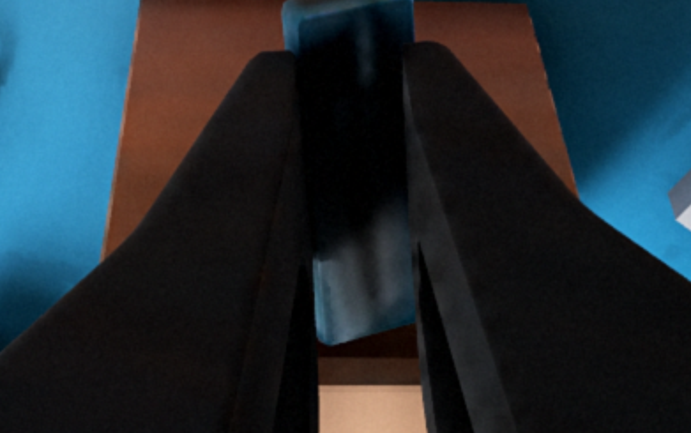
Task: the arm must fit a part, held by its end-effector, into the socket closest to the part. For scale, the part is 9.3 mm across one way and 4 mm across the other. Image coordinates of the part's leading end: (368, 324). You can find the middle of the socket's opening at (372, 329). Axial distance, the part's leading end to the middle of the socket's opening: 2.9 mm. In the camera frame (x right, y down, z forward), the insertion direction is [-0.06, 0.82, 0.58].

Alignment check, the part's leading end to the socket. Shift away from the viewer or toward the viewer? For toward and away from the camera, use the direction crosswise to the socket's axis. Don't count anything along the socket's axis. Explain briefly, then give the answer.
Leading end at (368, 324), socket at (372, 329)
Gap along the axis ≈ 2.9 mm
Pushed straight in, it lands at (367, 352)
Its miss has a component of 22.8 px toward the viewer
Scale that way ≈ 7.49 px/mm
Offset = 22.8 / 7.49 = 3.0 mm
Final answer: Away

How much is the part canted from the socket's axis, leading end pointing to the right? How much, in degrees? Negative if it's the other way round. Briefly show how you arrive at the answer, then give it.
Leading end at (368, 324)
20 mm back along its center line: (354, 107)
If it were straight, that would be at (380, 108)
The difference has a component of 25.8 px to the left
At about 13.59 px/mm, that's 25.8 / 13.59 = 1.9 mm
Its back end leans asin(1.9 / 20) = 5° that way, so its leading end points to the right
Final answer: 5

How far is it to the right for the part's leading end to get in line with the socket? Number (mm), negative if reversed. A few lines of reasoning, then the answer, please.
Leading end at (368, 324), socket at (372, 329)
Gap along the axis ≈ 2.9 mm
Pushed straight in, it lands at (367, 352)
Its miss has a component of 3.7 px to the left
Scale that way ≈ 12.15 px/mm
Offset = 3.7 / 12.15 = 0.3 mm
Final answer: 0.3

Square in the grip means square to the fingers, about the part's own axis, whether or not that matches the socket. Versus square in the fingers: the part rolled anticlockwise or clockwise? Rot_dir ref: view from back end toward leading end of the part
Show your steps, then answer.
Across its leading end, its midline runs from (314, 339) to (421, 310)
Square in the fingers, that would run from (311, 328) to (426, 320)
So it's rolled about 19° anticlockwise
Final answer: Anticlockwise

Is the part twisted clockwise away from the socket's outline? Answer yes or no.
No

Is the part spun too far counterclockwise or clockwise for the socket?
Counterclockwise

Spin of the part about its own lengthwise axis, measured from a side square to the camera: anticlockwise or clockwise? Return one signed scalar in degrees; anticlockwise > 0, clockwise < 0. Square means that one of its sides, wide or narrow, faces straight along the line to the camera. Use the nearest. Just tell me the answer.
19
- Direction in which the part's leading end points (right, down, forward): [0.04, 0.82, 0.57]
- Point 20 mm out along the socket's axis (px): (383, 121)
